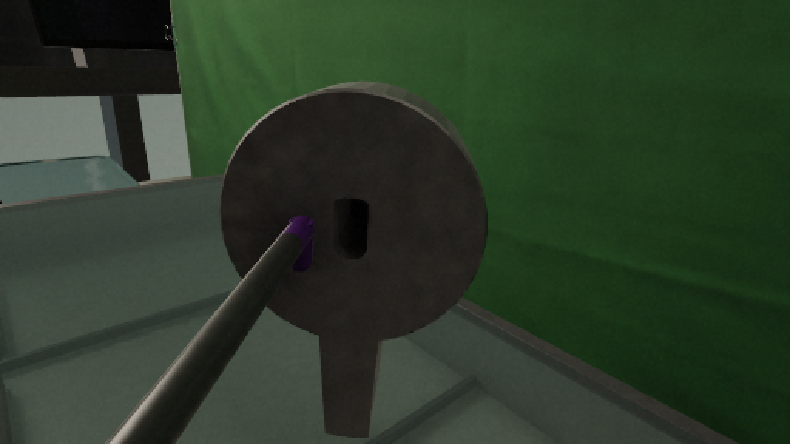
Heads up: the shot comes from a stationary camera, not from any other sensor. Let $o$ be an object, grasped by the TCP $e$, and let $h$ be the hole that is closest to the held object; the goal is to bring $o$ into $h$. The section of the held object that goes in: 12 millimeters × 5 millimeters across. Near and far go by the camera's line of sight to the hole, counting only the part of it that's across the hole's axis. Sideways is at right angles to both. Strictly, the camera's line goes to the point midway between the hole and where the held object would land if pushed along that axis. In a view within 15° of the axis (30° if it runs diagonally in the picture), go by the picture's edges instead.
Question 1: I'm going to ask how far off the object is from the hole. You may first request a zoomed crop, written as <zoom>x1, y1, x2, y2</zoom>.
<zoom>160, 110, 410, 360</zoom>
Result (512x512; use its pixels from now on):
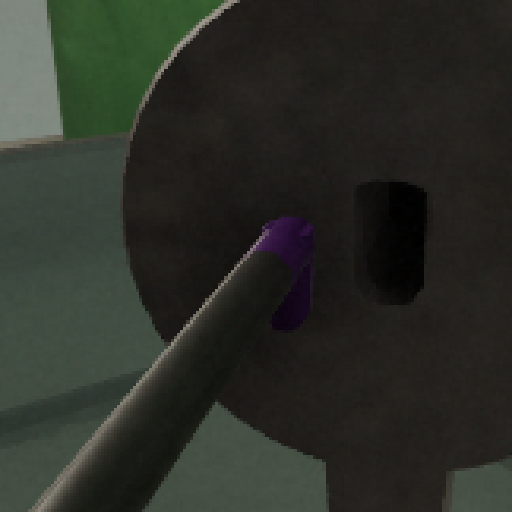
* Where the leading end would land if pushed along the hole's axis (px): (308, 245)
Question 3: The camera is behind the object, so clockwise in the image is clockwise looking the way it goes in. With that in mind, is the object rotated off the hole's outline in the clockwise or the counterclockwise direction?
It's rotated off in the clockwise direction.
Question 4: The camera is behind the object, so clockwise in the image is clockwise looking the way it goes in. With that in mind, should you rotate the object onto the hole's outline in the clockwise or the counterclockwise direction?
Rotate it in the counterclockwise direction.
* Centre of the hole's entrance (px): (389, 244)
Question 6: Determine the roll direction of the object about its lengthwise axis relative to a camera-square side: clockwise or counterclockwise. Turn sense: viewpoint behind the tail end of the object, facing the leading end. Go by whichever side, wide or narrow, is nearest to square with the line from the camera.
Counterclockwise
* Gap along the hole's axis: 6.3 mm
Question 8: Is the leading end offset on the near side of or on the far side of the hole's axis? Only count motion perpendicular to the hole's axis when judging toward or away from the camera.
Far side
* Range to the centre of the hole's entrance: 10.4 cm
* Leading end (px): (293, 266)
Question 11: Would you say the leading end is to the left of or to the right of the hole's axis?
Left
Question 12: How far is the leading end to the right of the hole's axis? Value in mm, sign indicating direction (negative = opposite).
-7.8
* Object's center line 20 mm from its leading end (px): (231, 355)
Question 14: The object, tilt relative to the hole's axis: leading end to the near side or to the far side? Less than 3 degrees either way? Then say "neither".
neither
